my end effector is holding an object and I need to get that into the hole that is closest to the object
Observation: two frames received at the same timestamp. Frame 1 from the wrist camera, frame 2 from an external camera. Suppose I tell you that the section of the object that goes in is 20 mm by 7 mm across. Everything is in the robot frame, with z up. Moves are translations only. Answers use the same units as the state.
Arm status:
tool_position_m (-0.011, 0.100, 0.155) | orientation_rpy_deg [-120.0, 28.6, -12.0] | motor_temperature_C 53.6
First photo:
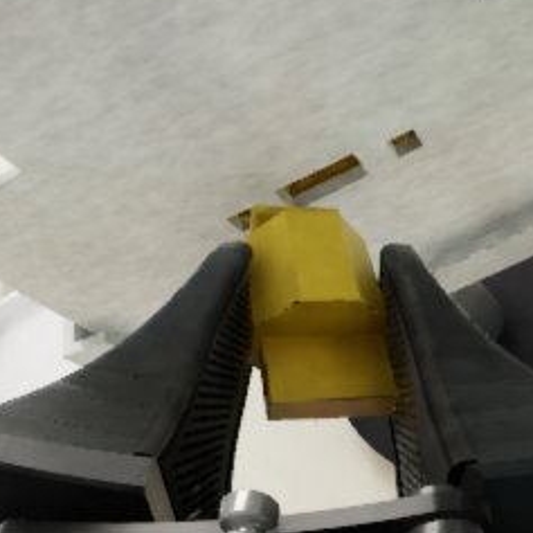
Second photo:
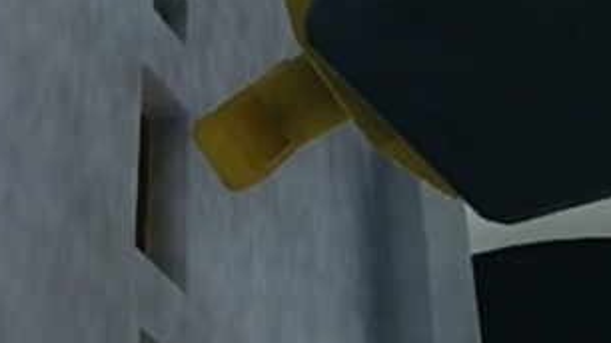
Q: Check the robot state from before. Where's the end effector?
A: (-0.011, 0.100, 0.155)
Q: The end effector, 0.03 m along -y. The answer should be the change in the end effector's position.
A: (0.000, -0.030, 0.000)
